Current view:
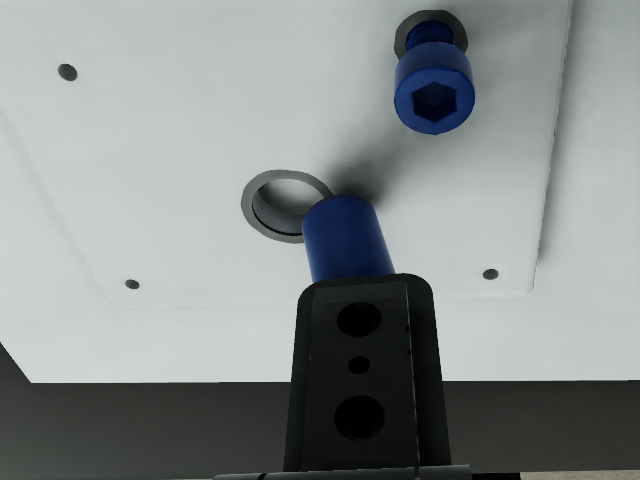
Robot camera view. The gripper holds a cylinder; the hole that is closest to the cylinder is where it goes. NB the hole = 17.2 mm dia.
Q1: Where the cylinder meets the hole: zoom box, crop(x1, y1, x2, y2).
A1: crop(170, 80, 450, 360)
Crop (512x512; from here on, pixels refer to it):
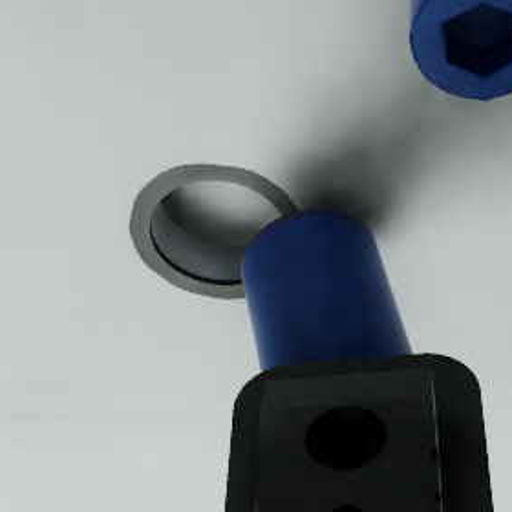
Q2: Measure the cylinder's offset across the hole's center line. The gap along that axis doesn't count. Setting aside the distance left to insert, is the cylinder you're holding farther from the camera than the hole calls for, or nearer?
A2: Nearer
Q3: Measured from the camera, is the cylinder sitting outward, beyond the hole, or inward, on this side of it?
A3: Inward
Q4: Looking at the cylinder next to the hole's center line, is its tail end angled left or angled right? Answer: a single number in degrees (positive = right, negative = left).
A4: 12.9
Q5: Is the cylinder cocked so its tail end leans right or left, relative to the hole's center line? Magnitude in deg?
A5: right, 12.9 degrees
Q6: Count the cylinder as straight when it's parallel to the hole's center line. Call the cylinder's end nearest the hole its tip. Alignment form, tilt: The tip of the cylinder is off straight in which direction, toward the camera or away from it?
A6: The tip is off straight by 3.9° away from the camera.
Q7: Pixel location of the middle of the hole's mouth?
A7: (218, 235)
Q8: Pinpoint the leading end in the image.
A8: (308, 260)
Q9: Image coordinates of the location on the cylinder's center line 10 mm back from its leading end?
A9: (324, 318)
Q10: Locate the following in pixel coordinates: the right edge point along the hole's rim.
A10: (288, 244)
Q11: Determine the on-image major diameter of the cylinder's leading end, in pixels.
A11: 138 px
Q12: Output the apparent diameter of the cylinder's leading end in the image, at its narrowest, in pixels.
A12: 103 px
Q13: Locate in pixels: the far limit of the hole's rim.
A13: (214, 285)
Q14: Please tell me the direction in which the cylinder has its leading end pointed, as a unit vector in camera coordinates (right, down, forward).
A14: [-0.15, -0.66, 0.73]
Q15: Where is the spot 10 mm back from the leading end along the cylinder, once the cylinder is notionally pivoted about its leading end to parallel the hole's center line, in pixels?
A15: (303, 321)
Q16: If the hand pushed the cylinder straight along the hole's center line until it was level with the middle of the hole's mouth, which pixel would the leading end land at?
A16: (311, 228)
